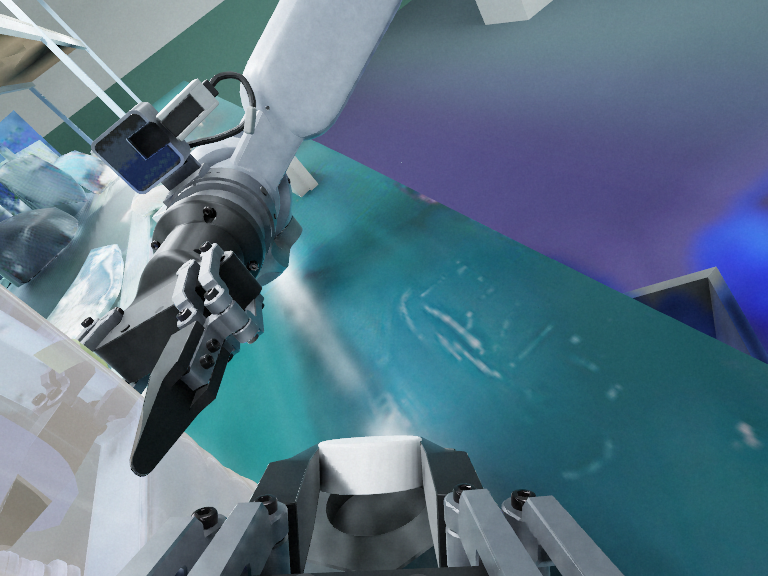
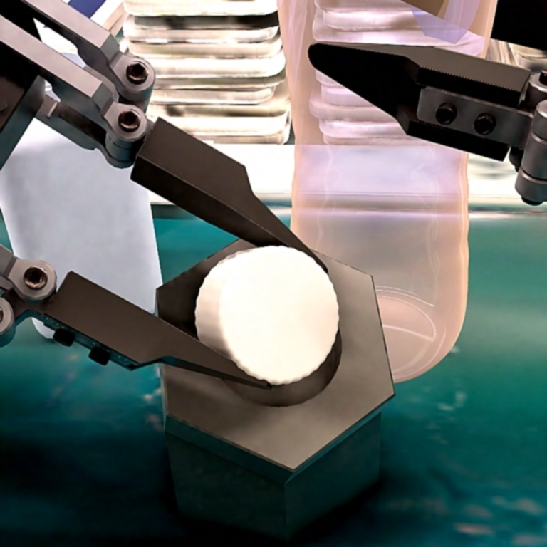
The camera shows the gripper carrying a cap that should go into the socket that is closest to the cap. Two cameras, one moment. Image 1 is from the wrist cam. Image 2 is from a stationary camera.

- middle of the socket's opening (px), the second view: [275, 341]
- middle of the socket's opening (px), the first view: [378, 495]
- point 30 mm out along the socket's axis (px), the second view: [292, 299]
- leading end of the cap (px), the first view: [372, 485]

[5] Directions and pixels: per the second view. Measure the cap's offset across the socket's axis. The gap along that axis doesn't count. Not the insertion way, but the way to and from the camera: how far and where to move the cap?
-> 0.7 mm closer to the camera

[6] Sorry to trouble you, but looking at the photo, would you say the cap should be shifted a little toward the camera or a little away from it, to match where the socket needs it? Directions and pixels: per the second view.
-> toward
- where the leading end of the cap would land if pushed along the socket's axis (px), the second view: [250, 329]
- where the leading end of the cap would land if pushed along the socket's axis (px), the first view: [378, 510]

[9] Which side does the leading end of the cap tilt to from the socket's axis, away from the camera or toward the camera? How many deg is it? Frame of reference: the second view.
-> away, 12 degrees
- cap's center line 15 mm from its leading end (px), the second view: [282, 314]
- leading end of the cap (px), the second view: [255, 315]

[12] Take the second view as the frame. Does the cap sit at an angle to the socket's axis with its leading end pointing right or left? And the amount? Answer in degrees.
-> left, 27 degrees
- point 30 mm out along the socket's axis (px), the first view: [360, 423]

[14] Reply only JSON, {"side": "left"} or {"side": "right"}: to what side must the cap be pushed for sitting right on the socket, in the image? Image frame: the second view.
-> {"side": "right"}

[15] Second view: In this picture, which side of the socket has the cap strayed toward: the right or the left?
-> It has strayed toward the left.

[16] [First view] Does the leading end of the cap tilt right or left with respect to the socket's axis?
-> left

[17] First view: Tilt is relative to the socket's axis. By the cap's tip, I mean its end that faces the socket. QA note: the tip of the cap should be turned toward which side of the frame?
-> Right
